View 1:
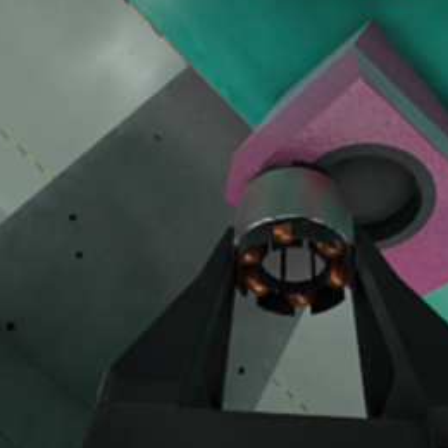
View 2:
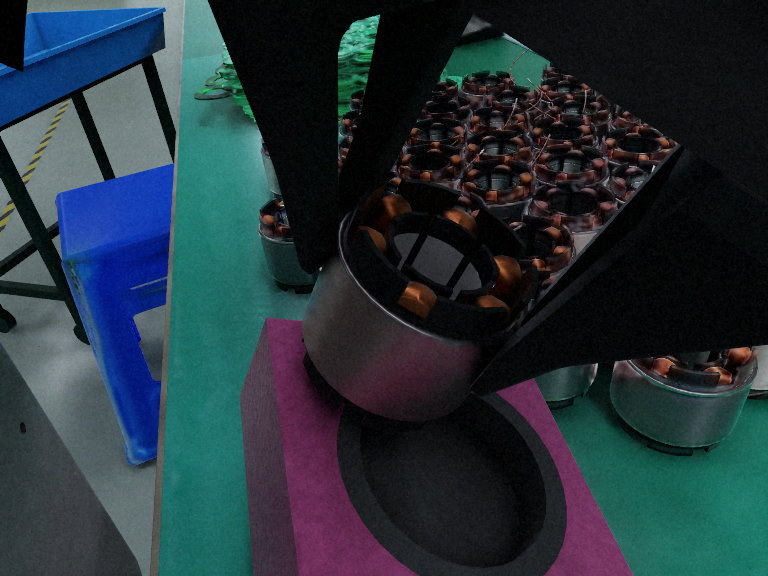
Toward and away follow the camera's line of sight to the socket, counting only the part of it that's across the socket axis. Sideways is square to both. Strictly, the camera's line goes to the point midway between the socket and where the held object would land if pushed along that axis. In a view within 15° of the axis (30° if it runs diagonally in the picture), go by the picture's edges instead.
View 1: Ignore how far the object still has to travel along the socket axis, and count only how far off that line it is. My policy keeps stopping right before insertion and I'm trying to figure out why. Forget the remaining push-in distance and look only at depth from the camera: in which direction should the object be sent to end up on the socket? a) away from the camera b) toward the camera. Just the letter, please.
a

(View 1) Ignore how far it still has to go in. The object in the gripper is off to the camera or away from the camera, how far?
To the camera, 9 mm.

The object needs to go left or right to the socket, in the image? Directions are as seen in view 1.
Right
